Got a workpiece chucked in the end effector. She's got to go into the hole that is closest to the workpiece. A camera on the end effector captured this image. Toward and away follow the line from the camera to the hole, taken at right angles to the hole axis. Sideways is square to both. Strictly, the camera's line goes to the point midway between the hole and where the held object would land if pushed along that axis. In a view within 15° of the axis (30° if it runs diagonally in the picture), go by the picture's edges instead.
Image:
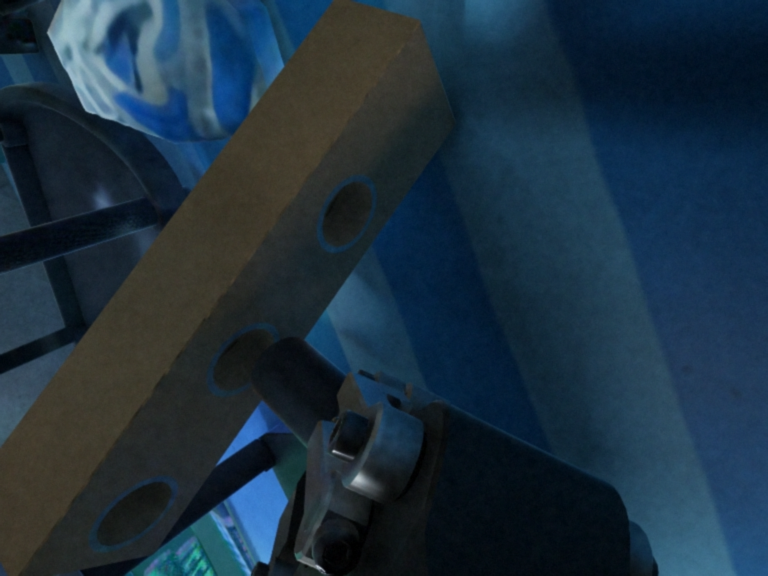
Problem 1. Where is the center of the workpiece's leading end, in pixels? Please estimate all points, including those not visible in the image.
(282, 367)
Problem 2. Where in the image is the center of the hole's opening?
(245, 360)
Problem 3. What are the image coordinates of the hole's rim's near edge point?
(227, 345)
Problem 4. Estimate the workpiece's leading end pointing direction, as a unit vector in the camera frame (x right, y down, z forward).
[-0.67, -0.41, 0.62]
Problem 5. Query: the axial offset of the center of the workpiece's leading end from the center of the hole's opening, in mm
18.4
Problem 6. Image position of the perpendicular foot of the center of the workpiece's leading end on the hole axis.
(274, 386)
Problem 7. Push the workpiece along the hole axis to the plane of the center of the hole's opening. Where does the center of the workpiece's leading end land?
(252, 342)
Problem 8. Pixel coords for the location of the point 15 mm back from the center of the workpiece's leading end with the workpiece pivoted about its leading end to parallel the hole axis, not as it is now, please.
(309, 390)
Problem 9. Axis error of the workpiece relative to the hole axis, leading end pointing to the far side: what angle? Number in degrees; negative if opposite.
11
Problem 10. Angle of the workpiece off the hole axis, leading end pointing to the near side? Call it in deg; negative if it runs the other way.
-11
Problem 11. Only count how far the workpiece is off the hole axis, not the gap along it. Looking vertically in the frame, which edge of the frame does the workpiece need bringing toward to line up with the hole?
The bottom edge
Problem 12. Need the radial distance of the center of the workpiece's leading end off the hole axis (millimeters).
8.3
